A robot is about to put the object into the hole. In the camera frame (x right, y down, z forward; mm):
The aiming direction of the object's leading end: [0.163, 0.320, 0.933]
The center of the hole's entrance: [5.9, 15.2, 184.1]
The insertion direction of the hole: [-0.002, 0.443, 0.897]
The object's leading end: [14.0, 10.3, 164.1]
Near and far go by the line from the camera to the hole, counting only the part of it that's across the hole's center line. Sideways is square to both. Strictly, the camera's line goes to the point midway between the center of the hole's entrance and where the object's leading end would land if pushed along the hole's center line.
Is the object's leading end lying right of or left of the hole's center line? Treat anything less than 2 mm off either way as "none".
Right
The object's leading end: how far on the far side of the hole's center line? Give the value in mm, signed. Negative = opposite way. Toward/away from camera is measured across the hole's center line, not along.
-3.2
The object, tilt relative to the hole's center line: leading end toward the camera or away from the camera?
Away
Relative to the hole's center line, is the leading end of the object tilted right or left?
Right
